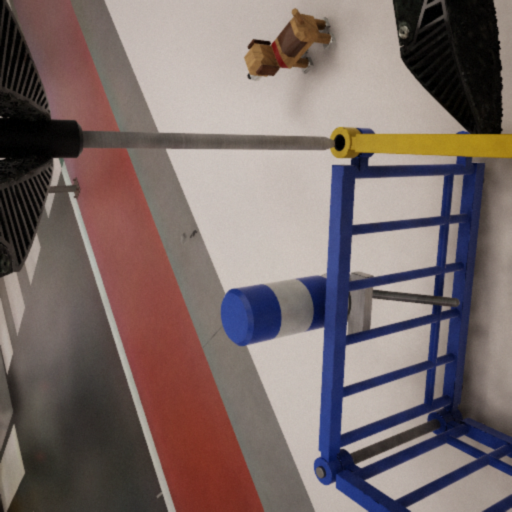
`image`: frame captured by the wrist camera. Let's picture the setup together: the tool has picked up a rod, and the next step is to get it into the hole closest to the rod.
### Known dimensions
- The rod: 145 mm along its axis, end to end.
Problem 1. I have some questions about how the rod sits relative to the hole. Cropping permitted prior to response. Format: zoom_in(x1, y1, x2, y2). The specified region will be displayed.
zoom_in(280, 90, 390, 200)
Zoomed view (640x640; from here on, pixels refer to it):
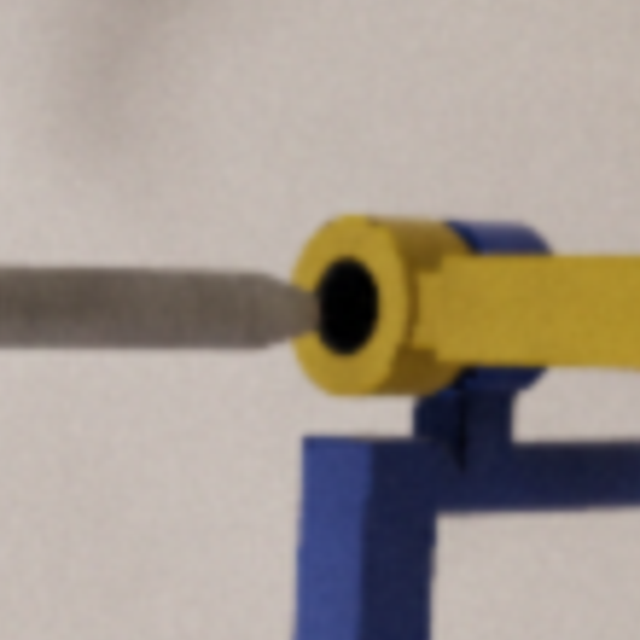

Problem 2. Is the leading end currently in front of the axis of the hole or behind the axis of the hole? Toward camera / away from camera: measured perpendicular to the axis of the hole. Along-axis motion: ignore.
in front

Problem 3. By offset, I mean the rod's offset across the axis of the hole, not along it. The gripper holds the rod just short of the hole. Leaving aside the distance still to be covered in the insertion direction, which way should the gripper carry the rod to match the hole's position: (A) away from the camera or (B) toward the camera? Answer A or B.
A

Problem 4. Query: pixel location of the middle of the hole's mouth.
(345, 306)

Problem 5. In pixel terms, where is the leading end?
(306, 312)

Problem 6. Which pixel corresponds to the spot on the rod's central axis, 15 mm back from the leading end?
(143, 309)

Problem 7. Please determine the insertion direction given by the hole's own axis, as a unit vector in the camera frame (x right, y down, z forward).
[0.82, -0.10, 0.56]

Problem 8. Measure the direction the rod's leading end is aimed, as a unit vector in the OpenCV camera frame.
[0.87, -0.08, 0.48]

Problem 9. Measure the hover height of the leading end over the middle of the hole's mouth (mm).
6

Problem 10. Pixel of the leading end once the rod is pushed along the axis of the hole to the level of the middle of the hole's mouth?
(365, 312)
